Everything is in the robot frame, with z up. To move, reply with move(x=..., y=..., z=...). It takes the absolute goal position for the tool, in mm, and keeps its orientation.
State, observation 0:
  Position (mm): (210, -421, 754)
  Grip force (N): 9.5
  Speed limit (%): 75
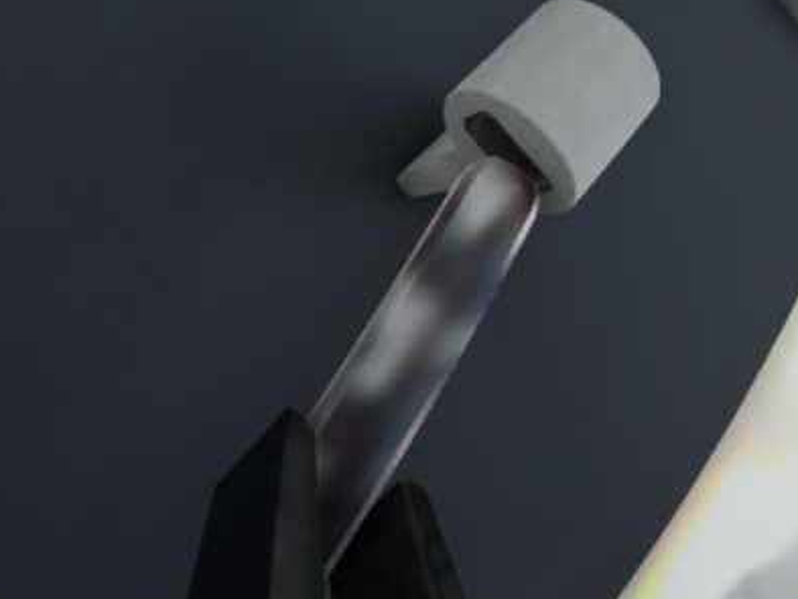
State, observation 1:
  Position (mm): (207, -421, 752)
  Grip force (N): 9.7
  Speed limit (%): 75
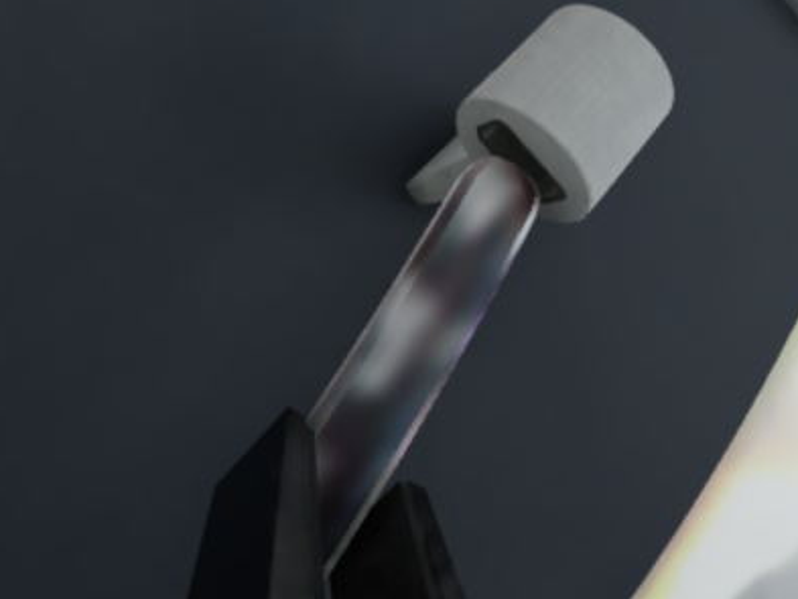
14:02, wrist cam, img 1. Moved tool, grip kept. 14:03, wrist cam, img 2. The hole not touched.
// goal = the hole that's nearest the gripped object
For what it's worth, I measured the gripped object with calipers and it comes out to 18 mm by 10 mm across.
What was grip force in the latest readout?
9.7 N
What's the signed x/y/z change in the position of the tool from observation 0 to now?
(-3, 0, -2)
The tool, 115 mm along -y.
move(x=207, y=-536, z=752)
